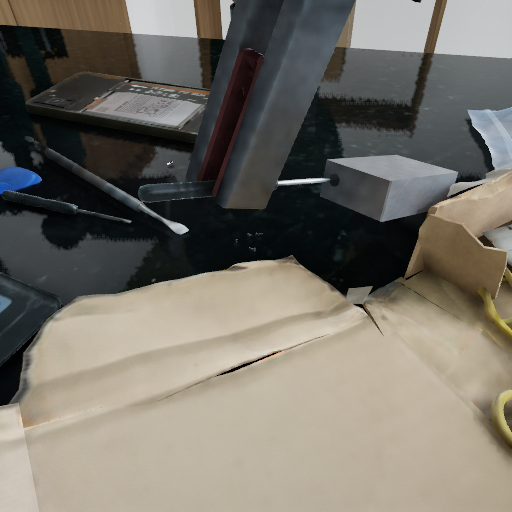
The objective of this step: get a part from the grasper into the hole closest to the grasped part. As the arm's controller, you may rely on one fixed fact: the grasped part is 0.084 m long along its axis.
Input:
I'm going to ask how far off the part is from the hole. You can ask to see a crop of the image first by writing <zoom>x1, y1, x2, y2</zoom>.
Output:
<zoom>250, 110, 360, 220</zoom>
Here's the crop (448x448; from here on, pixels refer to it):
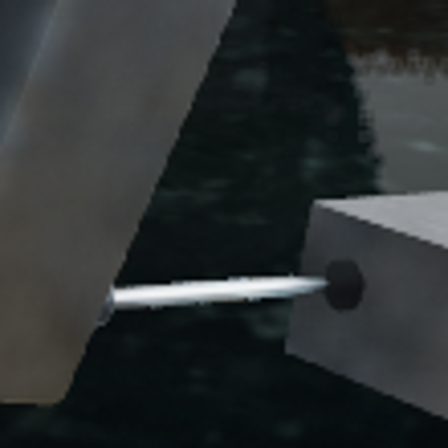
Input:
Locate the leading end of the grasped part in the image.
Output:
(324, 283)
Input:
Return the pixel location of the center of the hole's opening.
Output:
(343, 285)
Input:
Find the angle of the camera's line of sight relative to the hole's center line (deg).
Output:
41°
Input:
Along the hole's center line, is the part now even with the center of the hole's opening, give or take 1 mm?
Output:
no
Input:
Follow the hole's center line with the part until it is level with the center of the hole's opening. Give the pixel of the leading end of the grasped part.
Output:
(345, 280)
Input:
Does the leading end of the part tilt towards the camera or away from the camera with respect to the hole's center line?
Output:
away
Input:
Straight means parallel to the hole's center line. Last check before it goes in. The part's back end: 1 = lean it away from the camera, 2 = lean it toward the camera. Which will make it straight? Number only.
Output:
1
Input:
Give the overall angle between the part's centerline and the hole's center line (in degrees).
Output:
6°
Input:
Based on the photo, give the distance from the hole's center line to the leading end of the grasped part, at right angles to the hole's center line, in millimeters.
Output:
0.5 mm
